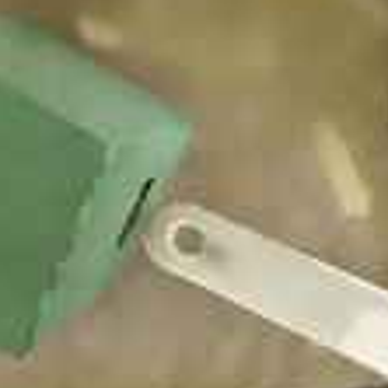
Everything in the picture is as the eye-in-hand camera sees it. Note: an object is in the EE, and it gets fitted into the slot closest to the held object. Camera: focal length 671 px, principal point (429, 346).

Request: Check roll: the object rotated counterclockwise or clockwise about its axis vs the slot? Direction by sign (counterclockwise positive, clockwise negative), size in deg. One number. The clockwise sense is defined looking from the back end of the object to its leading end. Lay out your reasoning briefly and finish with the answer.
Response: Across its leading end, its midline runs from (136, 237) to (152, 202)
Matched to the slot, that would run from (138, 236) to (151, 202)
So it's rolled about 14° clockwise
=> -14
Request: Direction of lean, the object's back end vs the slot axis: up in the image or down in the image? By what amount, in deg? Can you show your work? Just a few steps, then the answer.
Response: Leading end at (144, 219)
50 mm back along its center line: (354, 318)
If it were straight, that would be at (346, 332)
The difference has a component of 16.3 px up in the image
At about 4.29 px/mm, that's 16.3 / 4.29 = 3.8 mm
Its back end leans asin(3.8 / 50) = 4° that way, so its leading end points down in the image
=> up, 4°
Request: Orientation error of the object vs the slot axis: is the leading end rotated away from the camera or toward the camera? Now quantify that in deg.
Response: away, 1°
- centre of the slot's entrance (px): (133, 216)
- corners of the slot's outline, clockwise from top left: (146, 180), (155, 176), (120, 249), (110, 256)
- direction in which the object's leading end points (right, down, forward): [-0.88, -0.41, -0.23]
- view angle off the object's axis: 78°
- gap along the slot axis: 1.3 mm
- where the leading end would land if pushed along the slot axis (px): (139, 216)
